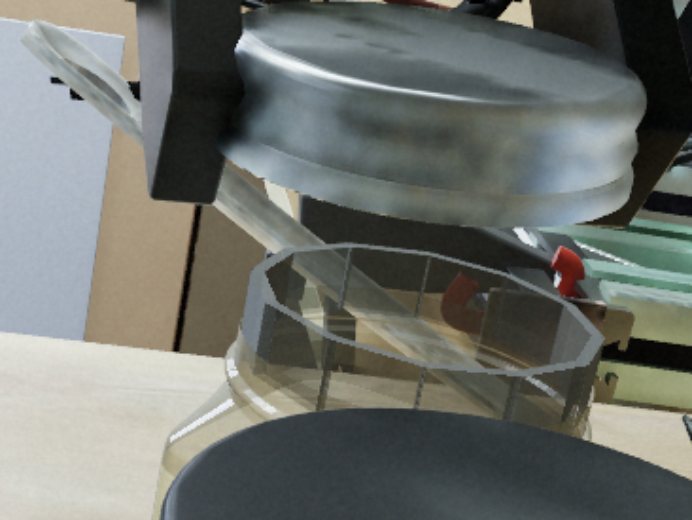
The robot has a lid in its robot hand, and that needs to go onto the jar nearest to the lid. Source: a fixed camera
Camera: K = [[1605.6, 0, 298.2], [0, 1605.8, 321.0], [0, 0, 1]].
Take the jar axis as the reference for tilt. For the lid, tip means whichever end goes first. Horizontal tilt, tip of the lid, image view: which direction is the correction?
Left
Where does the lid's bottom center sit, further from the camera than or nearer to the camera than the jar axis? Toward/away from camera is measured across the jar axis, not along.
further
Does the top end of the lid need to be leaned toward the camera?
No
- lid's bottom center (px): (418, 155)
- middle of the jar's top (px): (426, 303)
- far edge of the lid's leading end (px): (430, 104)
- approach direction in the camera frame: [-0.17, 0.93, 0.34]
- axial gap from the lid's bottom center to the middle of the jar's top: 15.4 mm
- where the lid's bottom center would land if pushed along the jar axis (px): (390, 292)
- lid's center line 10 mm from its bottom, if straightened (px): (437, 62)
